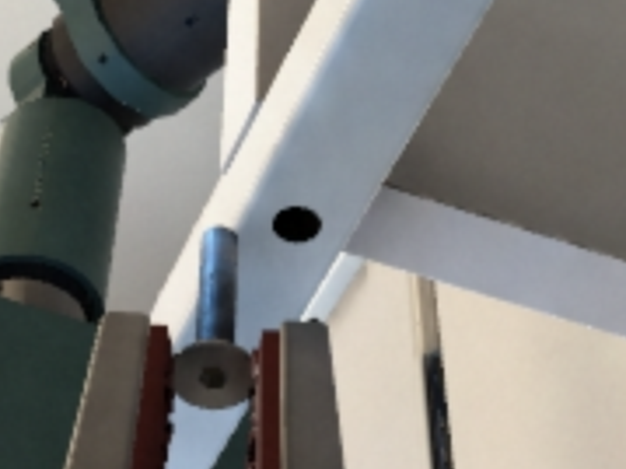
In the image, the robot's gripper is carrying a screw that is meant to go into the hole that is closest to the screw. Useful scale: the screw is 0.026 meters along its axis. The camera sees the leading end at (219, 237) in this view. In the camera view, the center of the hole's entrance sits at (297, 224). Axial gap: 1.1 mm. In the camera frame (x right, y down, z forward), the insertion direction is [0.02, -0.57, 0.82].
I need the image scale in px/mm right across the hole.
7.7

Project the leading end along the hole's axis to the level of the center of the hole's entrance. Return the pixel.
(220, 231)

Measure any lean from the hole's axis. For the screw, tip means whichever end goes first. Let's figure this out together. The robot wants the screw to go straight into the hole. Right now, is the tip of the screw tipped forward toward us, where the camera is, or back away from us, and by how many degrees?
Back away from us, 4 degrees.

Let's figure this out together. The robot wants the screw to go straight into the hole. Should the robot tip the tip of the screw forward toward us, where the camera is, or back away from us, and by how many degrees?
Forward toward us, 4 degrees.

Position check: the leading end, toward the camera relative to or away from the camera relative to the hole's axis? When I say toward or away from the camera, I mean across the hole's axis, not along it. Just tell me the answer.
away

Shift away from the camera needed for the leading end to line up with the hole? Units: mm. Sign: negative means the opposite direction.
-1

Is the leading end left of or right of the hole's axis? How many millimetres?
left, 10 mm

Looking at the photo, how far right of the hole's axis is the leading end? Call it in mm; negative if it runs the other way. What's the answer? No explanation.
-10
